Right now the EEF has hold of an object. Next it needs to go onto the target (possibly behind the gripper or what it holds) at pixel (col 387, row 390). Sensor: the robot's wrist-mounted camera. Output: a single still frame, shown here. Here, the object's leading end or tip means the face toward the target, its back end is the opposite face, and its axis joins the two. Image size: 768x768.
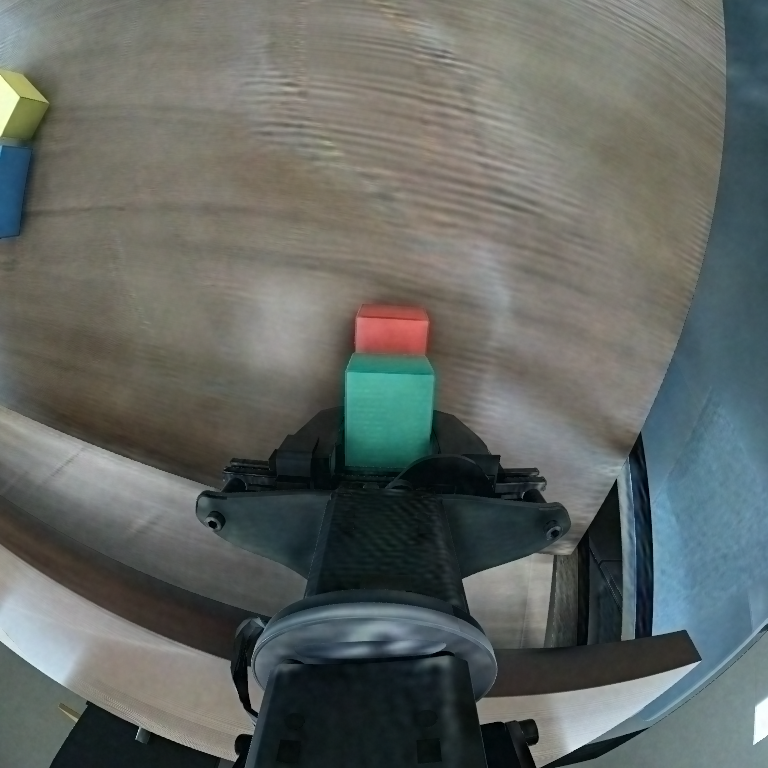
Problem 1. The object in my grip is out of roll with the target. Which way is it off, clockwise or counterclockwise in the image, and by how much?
Counterclockwise, by 2°.
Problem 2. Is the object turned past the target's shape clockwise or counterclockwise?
counterclockwise
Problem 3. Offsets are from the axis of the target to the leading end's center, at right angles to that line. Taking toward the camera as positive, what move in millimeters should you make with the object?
13.2 mm
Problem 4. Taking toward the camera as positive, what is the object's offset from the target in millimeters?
-13.2 mm
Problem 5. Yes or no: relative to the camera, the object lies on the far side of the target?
Yes
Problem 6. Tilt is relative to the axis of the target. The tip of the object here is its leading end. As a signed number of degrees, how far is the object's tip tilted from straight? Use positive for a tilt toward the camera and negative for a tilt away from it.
-5°
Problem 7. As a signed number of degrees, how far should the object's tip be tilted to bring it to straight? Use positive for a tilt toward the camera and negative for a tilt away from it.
+5°
